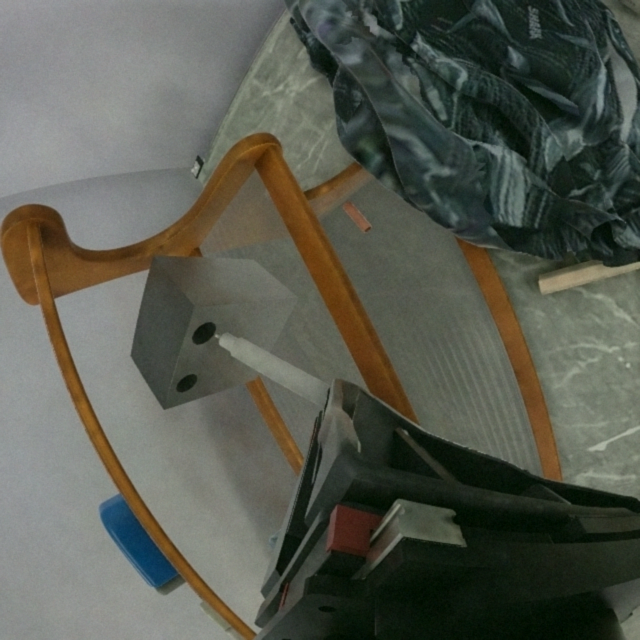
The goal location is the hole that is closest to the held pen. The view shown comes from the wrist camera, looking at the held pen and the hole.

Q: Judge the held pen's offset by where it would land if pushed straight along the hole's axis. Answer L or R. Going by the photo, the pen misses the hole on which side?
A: R
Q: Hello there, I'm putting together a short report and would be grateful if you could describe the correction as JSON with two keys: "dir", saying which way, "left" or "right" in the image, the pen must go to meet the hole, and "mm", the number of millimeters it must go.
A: {"dir": "left", "mm": 4.1}
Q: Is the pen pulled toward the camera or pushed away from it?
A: pushed
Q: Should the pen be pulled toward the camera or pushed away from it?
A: pulled
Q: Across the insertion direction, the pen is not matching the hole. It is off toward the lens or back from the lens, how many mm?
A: Back from the lens, 4.1 mm.
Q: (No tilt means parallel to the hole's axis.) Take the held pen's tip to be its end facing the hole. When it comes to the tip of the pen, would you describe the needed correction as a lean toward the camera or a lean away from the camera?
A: Toward
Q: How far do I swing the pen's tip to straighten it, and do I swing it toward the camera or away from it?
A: 2°, toward the camera
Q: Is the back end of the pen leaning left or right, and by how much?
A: Right, 15°
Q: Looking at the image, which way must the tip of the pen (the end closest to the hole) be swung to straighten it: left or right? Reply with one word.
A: right
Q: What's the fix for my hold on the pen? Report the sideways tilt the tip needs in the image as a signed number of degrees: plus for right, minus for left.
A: 15°
